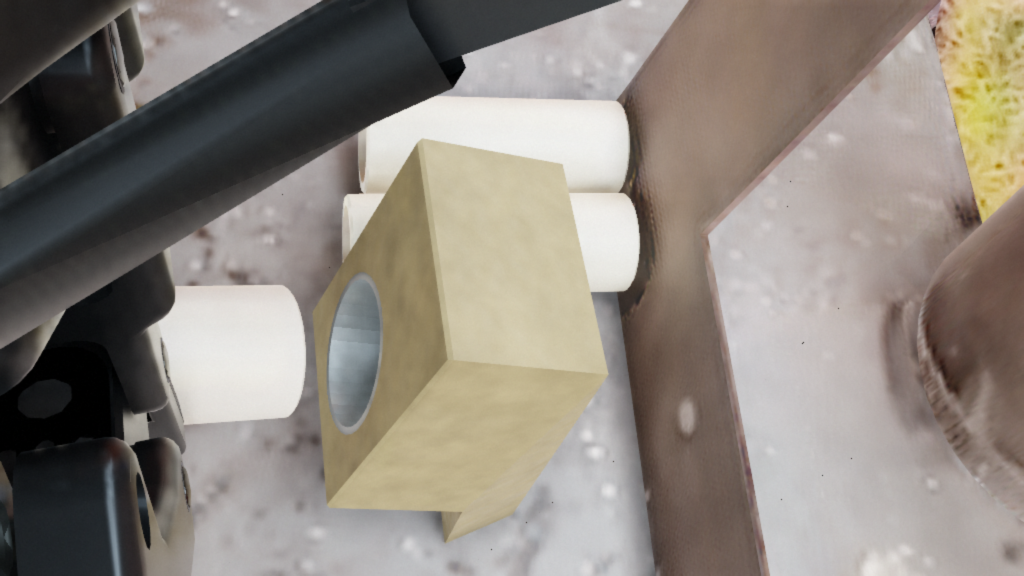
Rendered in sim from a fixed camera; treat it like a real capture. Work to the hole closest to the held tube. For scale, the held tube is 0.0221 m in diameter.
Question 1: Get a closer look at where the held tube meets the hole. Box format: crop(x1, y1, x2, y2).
crop(110, 180, 470, 540)
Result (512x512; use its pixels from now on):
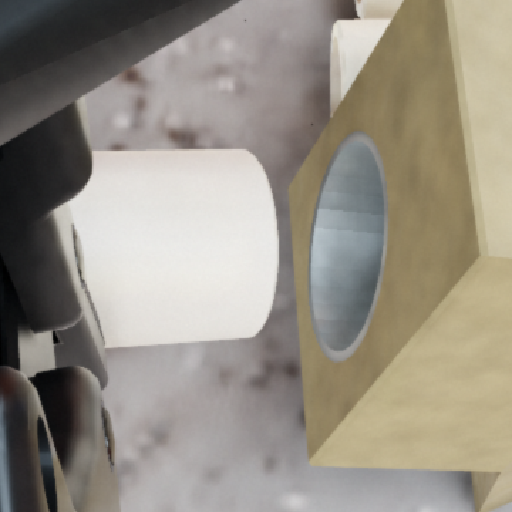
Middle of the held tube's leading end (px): (247, 243)
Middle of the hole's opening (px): (345, 245)
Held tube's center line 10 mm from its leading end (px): (163, 246)
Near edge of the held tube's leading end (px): (279, 245)
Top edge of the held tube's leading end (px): (246, 149)
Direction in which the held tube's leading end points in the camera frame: [0.87, -0.01, 0.49]
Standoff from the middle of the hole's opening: 0.0123 m
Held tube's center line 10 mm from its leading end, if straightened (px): (163, 235)
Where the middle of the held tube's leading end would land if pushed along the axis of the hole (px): (346, 252)

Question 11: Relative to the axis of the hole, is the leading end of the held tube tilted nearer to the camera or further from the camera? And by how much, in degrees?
3° further

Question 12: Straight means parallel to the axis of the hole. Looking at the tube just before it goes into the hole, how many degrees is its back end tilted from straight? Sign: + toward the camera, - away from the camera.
+3°

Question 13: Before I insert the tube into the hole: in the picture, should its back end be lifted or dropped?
Lifted

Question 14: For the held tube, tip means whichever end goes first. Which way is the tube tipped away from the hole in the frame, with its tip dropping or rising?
rising

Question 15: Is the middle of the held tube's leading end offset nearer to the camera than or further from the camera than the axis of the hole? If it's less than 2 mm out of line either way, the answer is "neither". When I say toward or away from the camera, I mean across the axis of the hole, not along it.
neither

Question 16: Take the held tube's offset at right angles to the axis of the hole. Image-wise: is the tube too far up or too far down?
Too far down
